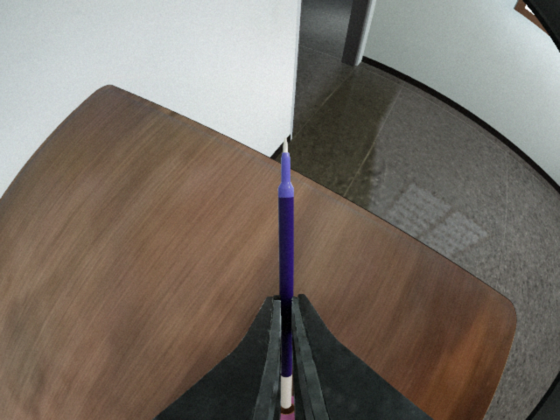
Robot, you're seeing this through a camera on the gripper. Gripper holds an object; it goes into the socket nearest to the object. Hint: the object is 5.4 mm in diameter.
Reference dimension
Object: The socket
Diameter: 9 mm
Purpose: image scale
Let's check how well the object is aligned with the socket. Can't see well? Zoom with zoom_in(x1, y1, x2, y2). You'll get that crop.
zoom_in(240, 320, 340, 420)
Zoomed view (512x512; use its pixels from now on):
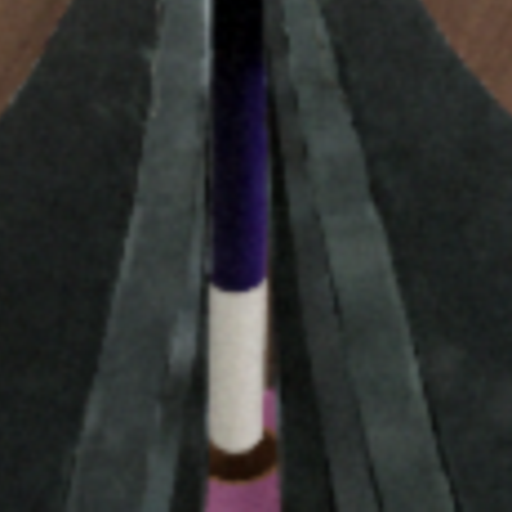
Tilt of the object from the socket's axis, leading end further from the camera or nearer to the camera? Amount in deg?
8 degrees further
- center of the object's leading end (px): (235, 432)
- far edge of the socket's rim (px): (235, 423)
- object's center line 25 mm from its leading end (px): (236, 280)
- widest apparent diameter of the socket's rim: 88 px
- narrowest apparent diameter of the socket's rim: 57 px
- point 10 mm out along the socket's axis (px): (235, 387)
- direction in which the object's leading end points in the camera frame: [0.01, 0.99, 0.17]
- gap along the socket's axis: 2.9 mm
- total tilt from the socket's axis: 8 degrees
